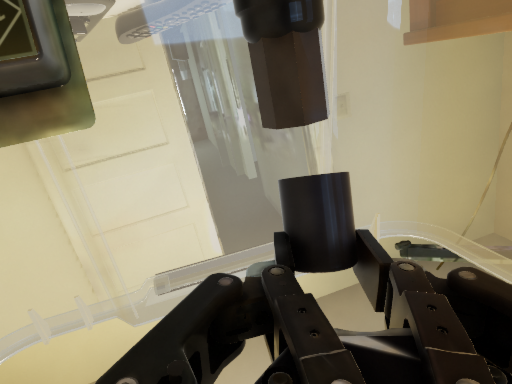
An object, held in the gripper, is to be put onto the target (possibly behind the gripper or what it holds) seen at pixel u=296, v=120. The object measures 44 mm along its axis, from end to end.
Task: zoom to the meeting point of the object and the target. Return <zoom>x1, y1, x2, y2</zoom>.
<zoom>110, 50, 400, 340</zoom>
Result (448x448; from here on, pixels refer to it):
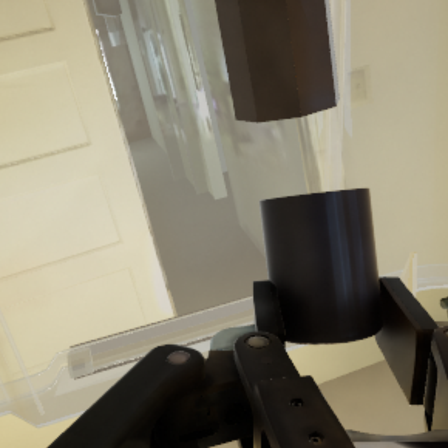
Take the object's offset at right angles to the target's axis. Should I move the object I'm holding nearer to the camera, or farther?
I should move it nearer.
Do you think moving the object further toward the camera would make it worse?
No
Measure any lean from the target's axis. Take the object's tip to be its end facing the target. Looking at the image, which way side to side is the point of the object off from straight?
Right
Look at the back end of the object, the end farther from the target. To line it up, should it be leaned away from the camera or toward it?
Away
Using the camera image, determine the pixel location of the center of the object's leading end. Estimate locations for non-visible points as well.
(313,194)
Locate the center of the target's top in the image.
(288,109)
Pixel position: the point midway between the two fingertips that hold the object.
(323,308)
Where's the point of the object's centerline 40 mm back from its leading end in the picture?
(327,320)
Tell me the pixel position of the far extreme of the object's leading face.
(312,195)
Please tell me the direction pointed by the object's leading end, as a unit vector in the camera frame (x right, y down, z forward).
[-0.11, -0.99, -0.01]
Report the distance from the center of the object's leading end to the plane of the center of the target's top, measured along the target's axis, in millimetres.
30.2 mm
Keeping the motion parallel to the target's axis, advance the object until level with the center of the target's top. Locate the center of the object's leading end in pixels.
(300,99)
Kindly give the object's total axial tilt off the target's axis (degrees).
20°
